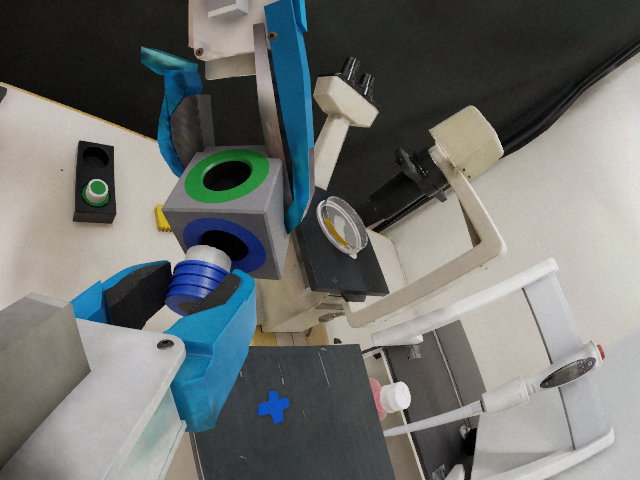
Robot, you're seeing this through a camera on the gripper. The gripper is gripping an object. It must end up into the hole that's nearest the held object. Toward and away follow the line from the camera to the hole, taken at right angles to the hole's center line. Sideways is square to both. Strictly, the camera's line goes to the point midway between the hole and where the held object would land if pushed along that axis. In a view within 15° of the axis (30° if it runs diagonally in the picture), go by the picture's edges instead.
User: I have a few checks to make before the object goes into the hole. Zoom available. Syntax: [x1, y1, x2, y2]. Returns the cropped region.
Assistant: [130, 210, 260, 340]
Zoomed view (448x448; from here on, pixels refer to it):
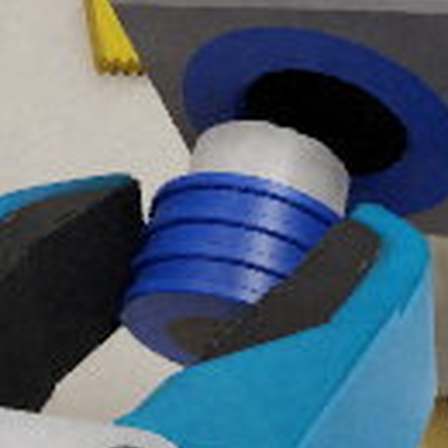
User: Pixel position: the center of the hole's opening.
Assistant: [321, 132]
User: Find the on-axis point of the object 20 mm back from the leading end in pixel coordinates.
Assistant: [250, 253]
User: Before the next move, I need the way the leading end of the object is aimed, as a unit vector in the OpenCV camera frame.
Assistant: [0.02, -0.80, 0.60]
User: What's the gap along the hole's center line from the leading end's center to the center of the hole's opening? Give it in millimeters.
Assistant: 3 mm
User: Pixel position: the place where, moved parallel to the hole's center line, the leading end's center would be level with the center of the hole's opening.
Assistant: [277, 152]
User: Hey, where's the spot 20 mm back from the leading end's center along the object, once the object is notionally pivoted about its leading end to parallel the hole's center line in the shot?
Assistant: [242, 249]
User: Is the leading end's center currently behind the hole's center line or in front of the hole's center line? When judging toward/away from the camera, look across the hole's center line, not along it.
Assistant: Behind
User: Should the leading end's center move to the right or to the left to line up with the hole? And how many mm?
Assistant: Right, 7 mm
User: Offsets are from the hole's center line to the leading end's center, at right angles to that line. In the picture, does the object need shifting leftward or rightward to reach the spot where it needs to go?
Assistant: It needs shifting rightward.
